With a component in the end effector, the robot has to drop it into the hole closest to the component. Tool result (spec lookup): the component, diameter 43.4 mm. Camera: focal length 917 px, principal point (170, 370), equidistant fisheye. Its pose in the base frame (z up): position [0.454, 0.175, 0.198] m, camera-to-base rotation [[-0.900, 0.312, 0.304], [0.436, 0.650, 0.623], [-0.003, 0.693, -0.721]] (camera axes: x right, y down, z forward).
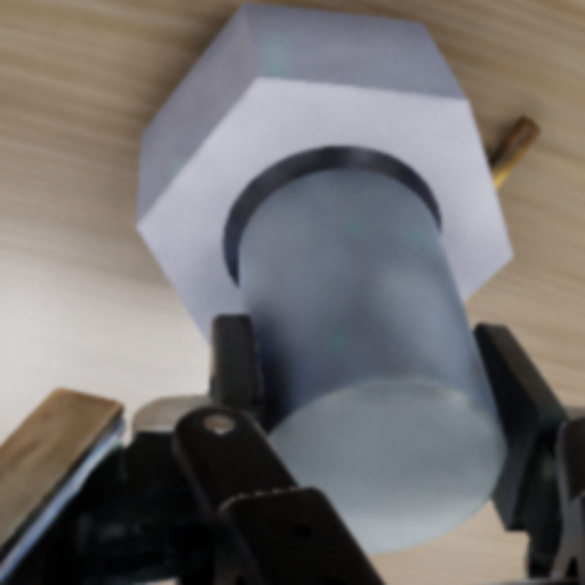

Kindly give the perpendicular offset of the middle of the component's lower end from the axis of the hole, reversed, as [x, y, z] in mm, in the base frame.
[0.2, -2.7, 0.0]
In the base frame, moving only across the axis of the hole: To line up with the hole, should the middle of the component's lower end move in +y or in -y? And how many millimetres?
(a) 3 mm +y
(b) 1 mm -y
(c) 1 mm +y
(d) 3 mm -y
d
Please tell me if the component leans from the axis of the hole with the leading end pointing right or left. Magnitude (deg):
Right, 1°
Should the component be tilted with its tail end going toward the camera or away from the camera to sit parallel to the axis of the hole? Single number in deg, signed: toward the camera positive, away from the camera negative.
-1
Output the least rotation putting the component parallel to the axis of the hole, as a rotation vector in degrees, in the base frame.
[-2, -1, 0]
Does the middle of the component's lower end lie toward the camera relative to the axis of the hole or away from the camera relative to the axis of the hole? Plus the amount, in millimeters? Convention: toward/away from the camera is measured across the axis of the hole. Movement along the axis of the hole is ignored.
Away, 3 mm
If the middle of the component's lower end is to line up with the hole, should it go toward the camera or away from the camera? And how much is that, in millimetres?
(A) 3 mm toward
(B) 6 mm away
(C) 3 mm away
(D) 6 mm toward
A
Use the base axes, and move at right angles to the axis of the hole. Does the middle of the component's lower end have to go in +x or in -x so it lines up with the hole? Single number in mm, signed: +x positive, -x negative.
0
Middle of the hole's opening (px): (333, 241)
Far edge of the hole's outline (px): (352, 322)
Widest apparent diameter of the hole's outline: 220 px
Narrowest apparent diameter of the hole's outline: 177 px
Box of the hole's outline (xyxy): [223, 145, 441, 325]
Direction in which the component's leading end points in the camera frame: [0.03, -0.68, 0.73]
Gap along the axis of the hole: 2 mm
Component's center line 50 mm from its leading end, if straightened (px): (377, 428)
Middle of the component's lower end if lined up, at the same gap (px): (334, 246)
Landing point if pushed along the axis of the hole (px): (338, 250)
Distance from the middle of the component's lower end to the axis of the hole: 3 mm
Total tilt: 2°
